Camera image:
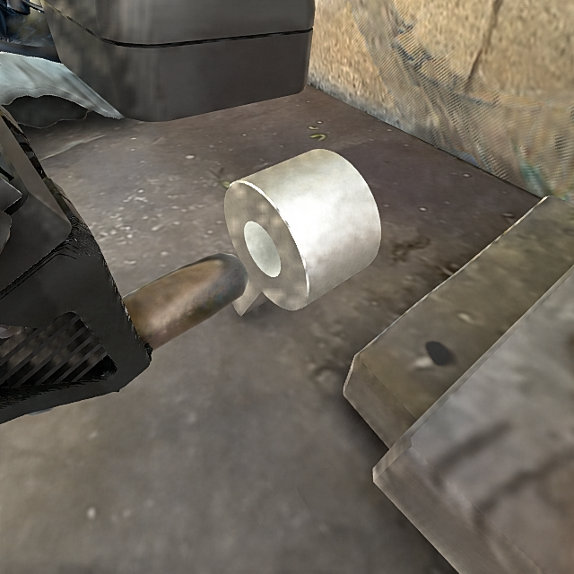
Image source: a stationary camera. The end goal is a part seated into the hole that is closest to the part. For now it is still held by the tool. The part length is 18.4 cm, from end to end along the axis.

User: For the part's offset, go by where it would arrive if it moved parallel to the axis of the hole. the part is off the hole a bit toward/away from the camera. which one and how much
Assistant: away, 6.1 mm
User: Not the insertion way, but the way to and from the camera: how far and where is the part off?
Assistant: 6.1 mm too far from the camera
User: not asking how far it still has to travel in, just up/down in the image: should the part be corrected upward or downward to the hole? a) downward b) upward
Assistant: b
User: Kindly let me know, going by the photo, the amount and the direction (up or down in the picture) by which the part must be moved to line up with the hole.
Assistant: Up, 2.7 mm
